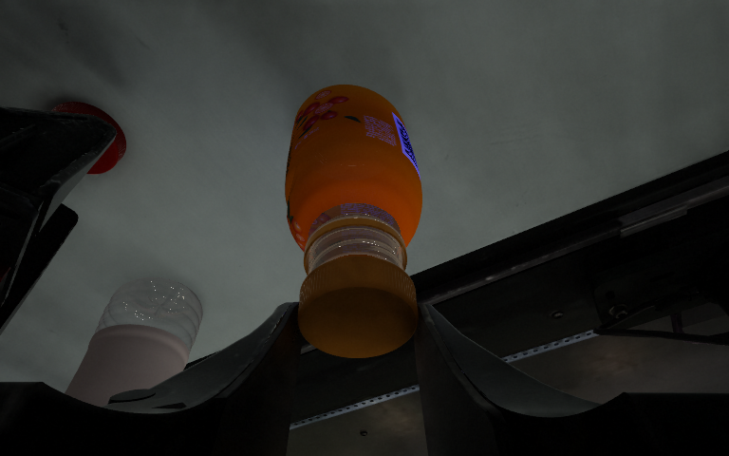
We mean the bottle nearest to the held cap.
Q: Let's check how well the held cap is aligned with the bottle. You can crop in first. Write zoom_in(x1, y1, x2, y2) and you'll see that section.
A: zoom_in(290, 180, 480, 370)
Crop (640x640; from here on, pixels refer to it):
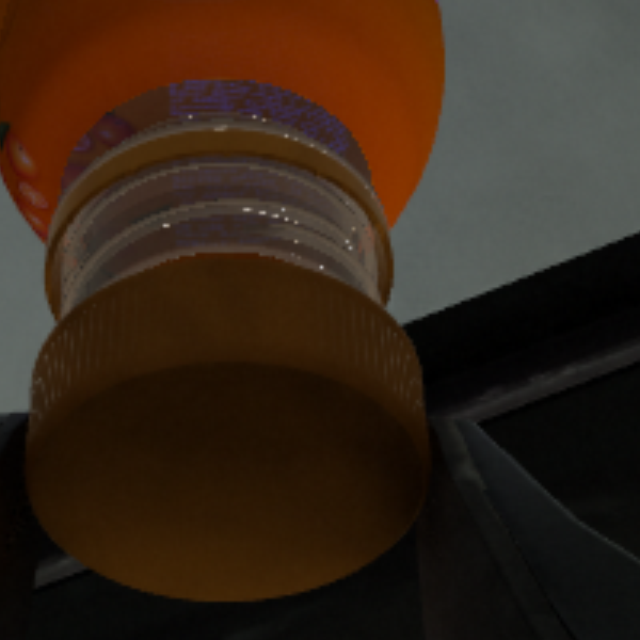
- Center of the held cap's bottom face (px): (227, 396)
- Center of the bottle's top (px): (222, 356)
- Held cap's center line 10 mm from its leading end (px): (228, 477)
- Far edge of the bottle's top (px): (226, 453)
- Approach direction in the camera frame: [-0.04, -0.65, 0.76]
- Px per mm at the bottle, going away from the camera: 6.2
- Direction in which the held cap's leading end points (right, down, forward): [-0.02, -0.65, 0.76]
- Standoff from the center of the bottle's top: 8.3 mm
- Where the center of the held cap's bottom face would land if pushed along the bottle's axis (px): (225, 336)
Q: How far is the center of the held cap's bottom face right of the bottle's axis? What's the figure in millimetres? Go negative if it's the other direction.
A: 0.3
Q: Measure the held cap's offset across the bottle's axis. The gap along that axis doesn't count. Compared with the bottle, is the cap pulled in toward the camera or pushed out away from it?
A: Pulled in
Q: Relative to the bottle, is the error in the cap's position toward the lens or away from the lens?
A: Toward the lens
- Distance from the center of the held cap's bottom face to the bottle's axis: 3.1 mm
